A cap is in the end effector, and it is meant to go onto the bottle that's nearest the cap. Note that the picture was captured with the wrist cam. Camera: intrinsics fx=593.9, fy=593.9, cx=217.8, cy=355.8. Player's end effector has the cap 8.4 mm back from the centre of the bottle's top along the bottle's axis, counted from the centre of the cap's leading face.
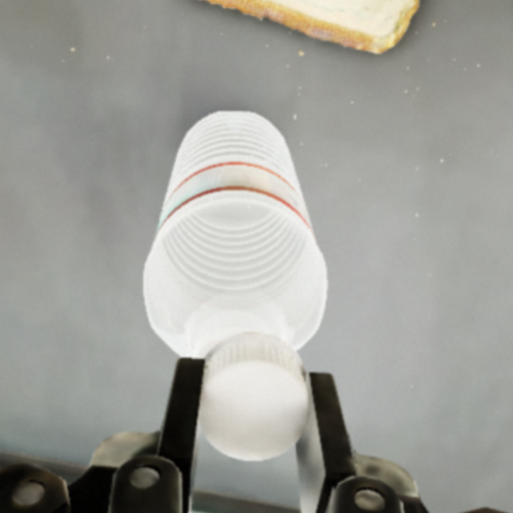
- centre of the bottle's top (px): (234,371)
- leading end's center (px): (251,383)
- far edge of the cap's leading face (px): (251,431)
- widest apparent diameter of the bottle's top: 85 px
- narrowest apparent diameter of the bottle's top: 69 px
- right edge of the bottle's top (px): (276,371)
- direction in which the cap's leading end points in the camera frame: [0.02, -0.38, 0.93]
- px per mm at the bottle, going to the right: 3.8
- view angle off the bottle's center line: 35 deg
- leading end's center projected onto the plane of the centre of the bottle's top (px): (250,364)
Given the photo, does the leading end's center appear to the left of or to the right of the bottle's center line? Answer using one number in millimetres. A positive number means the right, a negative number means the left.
4
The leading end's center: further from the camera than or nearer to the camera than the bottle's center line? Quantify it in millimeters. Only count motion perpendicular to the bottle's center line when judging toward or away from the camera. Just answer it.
nearer, 2 mm
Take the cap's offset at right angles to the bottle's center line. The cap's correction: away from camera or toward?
Away from the camera.
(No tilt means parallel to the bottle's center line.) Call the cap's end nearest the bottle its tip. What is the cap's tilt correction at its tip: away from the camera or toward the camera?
The tip needs 11° toward the camera.
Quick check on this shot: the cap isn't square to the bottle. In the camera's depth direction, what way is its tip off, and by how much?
Away from the camera, 11°
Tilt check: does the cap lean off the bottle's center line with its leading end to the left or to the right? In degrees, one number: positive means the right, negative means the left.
-1
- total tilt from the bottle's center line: 11 deg
